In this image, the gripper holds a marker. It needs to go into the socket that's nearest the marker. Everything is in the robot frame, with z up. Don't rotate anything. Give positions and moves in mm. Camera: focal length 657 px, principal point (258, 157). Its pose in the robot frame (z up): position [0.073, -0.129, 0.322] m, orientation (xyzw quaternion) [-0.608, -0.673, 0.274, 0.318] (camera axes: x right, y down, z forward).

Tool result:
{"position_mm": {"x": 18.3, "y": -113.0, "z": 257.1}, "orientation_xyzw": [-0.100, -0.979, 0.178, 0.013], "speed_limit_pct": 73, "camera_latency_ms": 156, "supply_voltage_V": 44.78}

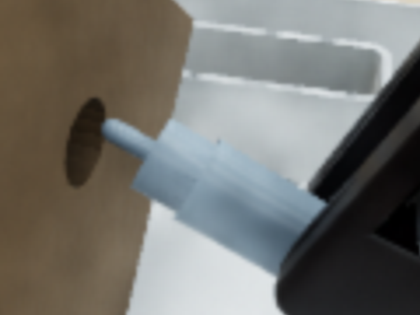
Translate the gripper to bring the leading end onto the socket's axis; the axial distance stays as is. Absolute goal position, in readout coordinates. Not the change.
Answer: {"x": 20.5, "y": -113.4, "z": 255.6}
